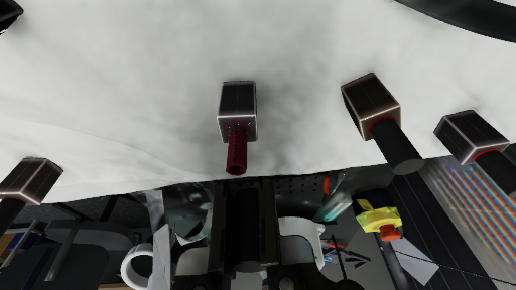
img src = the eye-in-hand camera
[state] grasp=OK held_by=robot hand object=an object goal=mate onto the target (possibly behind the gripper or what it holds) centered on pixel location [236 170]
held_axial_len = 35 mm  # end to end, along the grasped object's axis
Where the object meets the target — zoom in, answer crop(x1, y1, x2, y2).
crop(160, 130, 310, 280)
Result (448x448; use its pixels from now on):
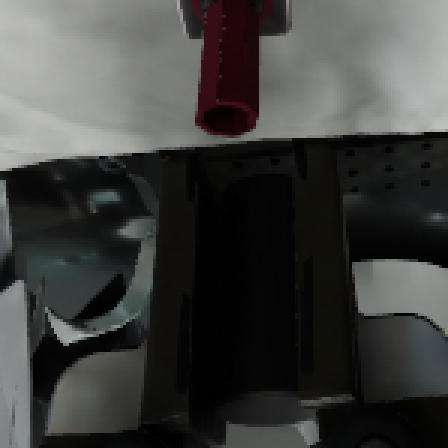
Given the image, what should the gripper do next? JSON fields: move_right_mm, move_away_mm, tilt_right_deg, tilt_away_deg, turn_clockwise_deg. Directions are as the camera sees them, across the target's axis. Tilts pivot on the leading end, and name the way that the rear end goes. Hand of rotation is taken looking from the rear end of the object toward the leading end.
{"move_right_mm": -7.8, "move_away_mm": -3.2, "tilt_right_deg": 0, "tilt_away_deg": 4, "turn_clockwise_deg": 0}
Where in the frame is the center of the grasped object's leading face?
[266, 198]
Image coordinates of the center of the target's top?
[226, 119]
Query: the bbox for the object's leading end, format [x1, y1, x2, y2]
[221, 172, 312, 221]
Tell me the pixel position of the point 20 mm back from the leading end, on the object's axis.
[268, 307]
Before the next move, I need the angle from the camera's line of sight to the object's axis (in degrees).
59
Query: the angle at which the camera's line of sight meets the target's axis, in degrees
55
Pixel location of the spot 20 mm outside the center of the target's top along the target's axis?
[223, 214]
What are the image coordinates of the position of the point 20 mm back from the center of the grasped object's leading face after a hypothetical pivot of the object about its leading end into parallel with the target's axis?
[268, 310]
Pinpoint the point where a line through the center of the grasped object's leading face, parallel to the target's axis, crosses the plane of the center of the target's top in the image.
[265, 129]
